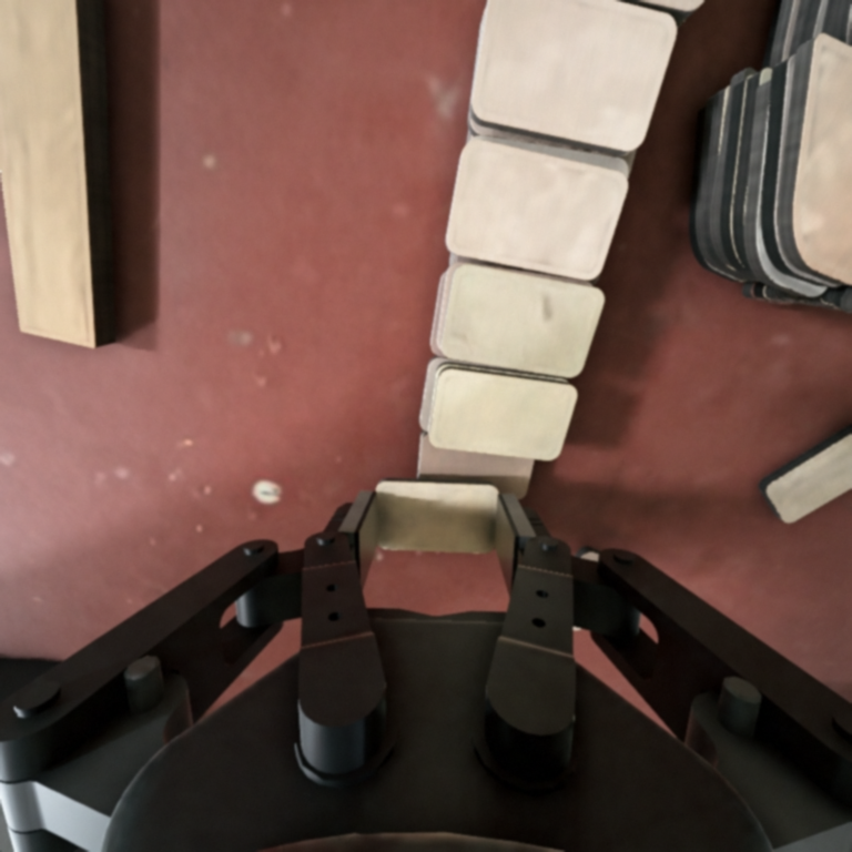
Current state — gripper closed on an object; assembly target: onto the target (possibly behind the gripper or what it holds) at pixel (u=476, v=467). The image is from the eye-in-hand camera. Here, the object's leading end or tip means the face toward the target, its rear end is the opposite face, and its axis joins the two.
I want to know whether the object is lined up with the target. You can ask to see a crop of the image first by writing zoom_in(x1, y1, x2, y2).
zoom_in(240, 330, 630, 720)
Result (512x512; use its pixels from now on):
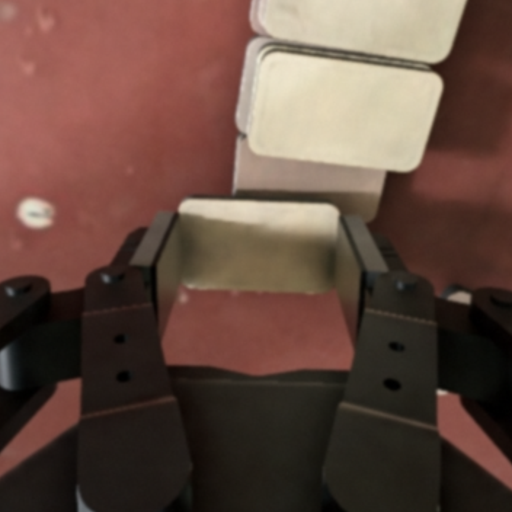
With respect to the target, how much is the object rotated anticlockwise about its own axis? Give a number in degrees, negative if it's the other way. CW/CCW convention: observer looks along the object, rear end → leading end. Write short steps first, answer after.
Across its leading end, its midline runs from [180, 237] to [335, 243]
Matched to the target, that would run from [181, 231] to [335, 249]
So it's rolled about 5° anticlockwise
=> +5
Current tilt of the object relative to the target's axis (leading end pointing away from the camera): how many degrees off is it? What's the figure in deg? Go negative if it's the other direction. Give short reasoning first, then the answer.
Leading end at [258, 240]
10 mm back along its center line: [257, 255]
If it were straight, that would be at [260, 260]
The difference has a component of 5.7 px nearer to the camera
At about 2.87 px/mm, that's 5.7 / 2.87 = 2.0 mm
Its rear end leans asin(2.0 / 10) = 12° that way, so its leading end points further from the camera
=> +12
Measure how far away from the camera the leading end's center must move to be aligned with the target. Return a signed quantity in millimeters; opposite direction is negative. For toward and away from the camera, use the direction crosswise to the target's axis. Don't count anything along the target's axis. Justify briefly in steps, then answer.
Leading end at [258, 240], target at [310, 181]
Gap along the axis ≈ 12.4 mm
Pushed straight on, it lands at [255, 218]
Its miss has a component of 26.0 px further from the camera
Scale that way ≈ 2.66 px/mm
Offset = 26.0 / 2.66 = 9.8 mm
=> -9.8
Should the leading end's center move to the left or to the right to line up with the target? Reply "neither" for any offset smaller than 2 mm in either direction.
right
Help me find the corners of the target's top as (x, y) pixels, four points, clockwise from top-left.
[241, 133], [393, 146], [374, 225], [231, 214]
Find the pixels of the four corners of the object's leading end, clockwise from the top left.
[181, 193], [338, 199], [332, 286], [180, 280]
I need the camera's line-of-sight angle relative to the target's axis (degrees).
30°
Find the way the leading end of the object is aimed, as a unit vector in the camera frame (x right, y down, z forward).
[0.03, -0.19, 0.98]
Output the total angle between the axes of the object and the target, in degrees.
11°
